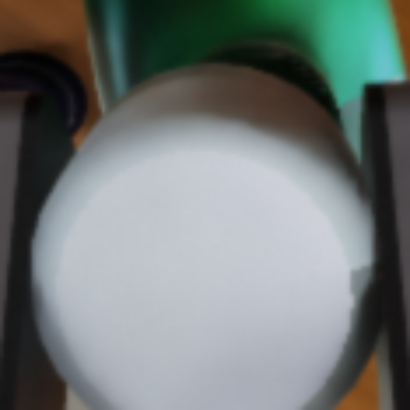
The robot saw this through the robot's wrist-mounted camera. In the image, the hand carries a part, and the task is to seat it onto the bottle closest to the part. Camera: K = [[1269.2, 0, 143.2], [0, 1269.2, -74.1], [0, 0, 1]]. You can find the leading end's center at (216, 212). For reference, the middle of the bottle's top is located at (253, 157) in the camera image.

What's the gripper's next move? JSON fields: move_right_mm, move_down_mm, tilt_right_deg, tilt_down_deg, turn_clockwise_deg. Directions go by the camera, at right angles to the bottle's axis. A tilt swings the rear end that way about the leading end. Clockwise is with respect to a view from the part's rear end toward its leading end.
{"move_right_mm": 3.7, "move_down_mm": -2.4, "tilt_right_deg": 1, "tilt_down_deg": -4, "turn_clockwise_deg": 0}
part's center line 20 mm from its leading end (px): (205, 280)
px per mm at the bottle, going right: 8.6
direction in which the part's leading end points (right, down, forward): [0.11, -0.07, 0.99]
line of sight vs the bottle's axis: 11°
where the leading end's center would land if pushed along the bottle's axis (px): (221, 177)
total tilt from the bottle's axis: 4°
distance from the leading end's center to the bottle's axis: 4.4 mm
